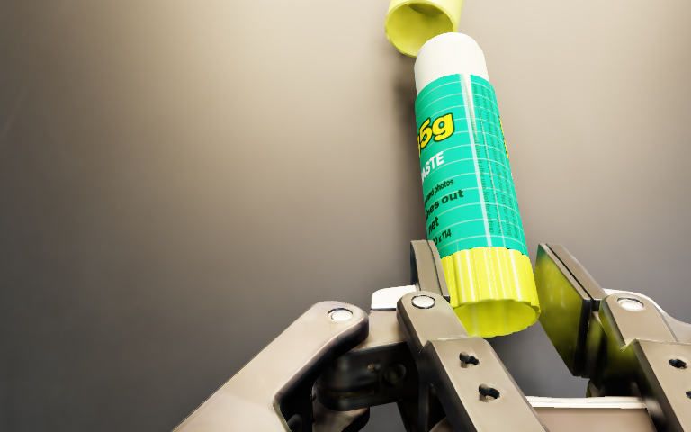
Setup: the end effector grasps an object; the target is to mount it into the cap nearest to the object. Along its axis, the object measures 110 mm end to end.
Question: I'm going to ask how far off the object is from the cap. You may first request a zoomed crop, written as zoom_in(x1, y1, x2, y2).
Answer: zoom_in(300, 0, 670, 370)
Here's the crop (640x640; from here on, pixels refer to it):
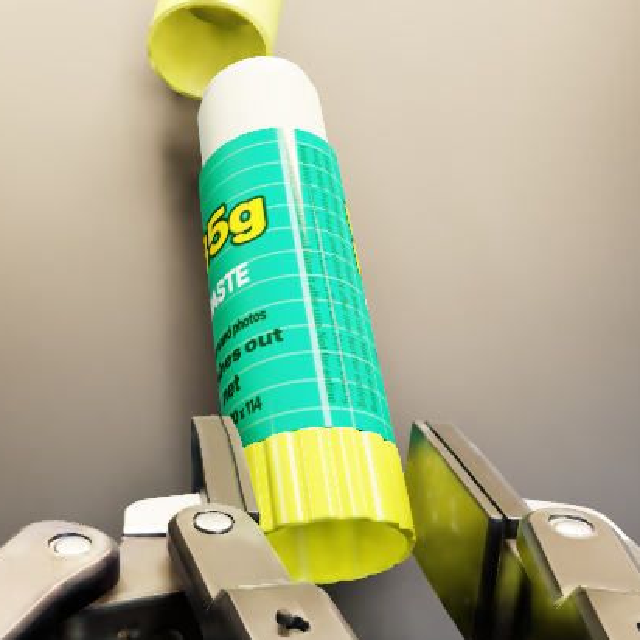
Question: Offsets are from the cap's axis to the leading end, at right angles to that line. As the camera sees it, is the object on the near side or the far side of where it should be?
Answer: the near side
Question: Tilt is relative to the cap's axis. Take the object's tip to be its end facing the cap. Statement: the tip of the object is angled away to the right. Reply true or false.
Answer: false
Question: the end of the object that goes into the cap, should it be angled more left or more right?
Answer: right
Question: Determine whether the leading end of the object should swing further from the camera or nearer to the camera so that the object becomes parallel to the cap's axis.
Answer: Nearer
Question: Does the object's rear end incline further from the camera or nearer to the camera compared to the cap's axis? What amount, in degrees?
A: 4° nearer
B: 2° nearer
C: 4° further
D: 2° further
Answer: B
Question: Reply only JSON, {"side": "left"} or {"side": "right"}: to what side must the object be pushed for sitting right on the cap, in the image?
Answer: {"side": "left"}
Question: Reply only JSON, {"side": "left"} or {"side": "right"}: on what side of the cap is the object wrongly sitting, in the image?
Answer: {"side": "right"}
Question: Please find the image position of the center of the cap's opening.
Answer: (208, 53)
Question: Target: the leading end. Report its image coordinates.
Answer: (255, 98)
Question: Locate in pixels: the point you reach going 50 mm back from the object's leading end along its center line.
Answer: (282, 272)
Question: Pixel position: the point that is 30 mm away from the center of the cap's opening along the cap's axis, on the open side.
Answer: (185, 143)
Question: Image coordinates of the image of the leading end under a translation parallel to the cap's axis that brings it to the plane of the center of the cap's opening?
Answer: (264, 56)
